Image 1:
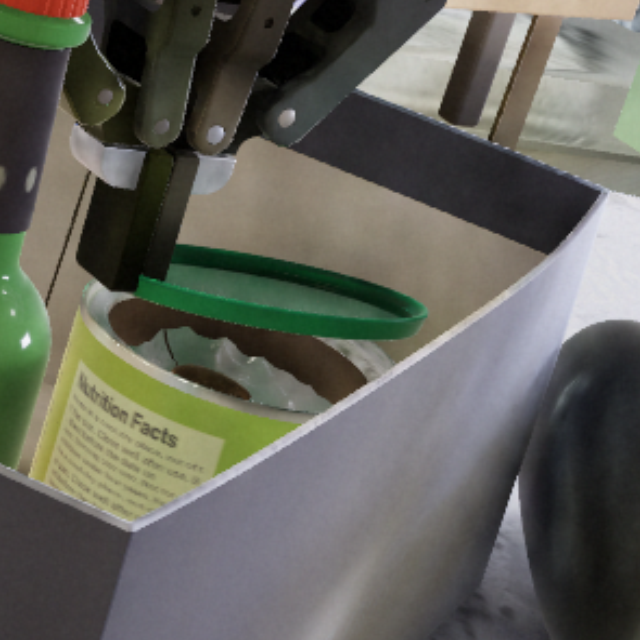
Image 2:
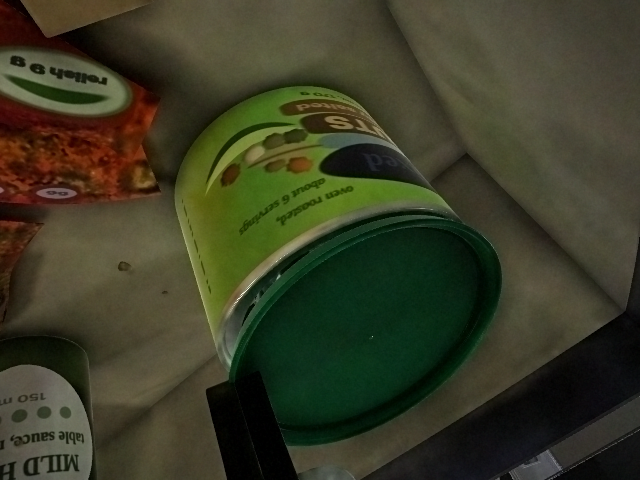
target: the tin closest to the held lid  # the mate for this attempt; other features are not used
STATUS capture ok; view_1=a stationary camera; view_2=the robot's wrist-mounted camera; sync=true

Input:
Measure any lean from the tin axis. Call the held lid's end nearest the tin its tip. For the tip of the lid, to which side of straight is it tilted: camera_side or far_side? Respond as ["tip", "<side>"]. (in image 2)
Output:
["tip", "far_side"]

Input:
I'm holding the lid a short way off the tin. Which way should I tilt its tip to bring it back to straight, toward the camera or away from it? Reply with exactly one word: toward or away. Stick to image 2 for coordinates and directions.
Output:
toward

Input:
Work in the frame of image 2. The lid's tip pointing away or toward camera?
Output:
away

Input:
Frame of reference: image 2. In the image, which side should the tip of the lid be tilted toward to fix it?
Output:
Right

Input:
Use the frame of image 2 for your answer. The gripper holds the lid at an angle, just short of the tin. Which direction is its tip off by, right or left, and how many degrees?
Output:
Left, 5 degrees

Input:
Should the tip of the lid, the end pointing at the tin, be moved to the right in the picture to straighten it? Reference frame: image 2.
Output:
Yes

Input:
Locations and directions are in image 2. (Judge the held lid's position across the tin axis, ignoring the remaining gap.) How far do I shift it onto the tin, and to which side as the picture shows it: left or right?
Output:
0.7 mm to the left

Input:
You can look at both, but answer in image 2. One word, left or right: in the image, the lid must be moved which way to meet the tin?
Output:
left
